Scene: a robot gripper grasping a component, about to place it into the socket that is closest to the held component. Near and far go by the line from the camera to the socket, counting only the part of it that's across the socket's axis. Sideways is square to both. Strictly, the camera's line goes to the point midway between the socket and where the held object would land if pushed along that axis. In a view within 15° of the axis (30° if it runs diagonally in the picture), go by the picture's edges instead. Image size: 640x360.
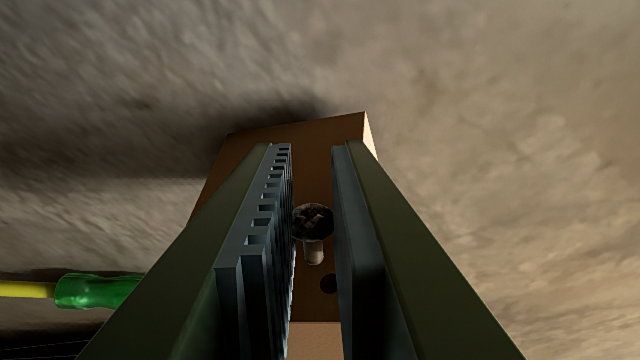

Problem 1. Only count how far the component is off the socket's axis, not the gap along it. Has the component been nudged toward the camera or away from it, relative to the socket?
Toward it

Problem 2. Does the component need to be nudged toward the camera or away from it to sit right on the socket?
Away from it

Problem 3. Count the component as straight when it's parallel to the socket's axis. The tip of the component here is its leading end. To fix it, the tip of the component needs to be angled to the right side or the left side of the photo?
It needs to be angled to the right side.

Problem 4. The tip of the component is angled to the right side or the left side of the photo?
It is angled to the left side.

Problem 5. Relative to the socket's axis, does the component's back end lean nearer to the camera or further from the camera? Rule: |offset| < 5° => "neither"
neither

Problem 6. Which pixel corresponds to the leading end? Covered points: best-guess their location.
[314, 258]

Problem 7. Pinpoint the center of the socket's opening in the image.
[330, 283]

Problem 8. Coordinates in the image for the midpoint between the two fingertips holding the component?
[310, 197]

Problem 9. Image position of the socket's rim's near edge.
[335, 292]

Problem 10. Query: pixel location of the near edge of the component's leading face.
[317, 265]

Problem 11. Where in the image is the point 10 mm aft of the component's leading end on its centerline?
[311, 225]

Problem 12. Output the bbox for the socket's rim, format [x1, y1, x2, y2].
[319, 273, 341, 293]

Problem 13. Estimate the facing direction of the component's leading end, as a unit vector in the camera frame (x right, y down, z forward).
[0.05, 0.80, 0.60]

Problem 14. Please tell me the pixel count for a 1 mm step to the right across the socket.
4.0

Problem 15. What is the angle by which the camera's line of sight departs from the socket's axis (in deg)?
33

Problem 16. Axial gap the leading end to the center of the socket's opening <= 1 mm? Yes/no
No

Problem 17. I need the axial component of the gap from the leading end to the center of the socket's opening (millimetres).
15

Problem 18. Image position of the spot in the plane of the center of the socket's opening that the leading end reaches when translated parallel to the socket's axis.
[332, 291]

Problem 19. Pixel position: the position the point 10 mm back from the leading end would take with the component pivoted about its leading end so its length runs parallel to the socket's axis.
[299, 232]
